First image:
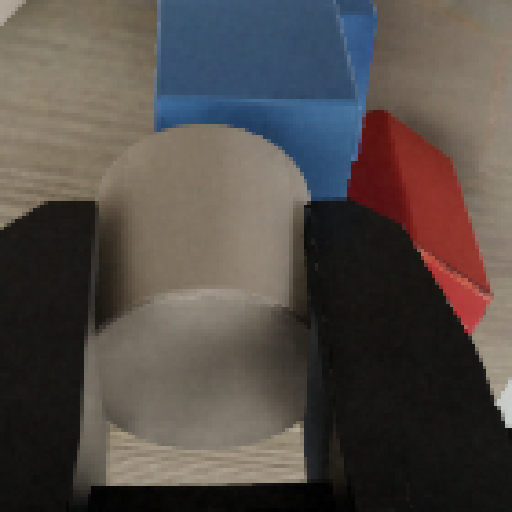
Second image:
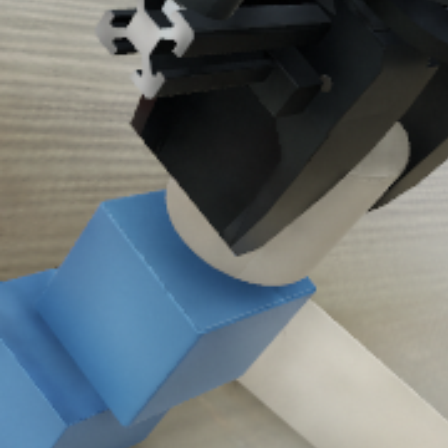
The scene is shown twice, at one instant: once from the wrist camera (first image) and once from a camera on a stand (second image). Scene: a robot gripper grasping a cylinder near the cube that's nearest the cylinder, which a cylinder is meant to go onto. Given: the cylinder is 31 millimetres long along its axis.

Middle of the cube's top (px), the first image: [251, 184]
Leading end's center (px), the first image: [203, 207]
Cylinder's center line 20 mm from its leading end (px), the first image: [204, 313]
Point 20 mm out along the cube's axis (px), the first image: [259, 289]
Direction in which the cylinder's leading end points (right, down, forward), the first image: [0.00, -0.55, 0.84]
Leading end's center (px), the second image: [246, 221]
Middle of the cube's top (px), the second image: [216, 247]
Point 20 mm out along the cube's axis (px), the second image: [272, 174]
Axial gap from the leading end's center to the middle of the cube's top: 2.6 mm
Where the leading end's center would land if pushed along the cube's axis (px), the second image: [240, 230]
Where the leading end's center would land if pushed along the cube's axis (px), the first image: [202, 194]
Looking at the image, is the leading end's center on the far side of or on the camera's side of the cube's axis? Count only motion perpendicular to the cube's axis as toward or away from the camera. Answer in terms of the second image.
Far side
